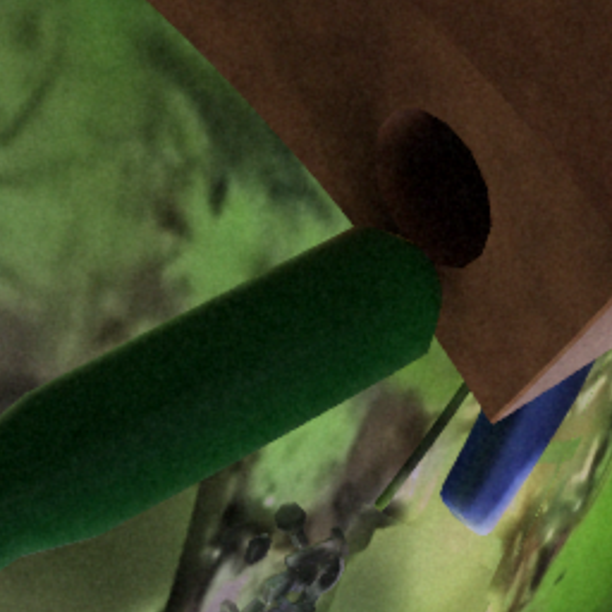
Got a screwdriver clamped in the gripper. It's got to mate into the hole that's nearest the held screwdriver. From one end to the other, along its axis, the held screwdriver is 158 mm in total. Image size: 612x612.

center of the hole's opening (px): (430, 188)
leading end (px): (414, 278)
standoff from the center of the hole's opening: 1 mm
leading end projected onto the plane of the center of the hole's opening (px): (417, 276)
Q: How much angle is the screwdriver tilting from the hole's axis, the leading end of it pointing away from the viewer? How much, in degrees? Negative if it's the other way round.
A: -1.1
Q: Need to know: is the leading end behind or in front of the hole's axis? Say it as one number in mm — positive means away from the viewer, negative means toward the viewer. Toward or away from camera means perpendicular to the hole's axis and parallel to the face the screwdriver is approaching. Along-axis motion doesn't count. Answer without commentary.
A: 10
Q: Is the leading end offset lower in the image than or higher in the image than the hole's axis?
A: lower
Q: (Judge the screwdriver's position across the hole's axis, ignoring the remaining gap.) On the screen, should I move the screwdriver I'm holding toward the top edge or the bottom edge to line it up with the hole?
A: top
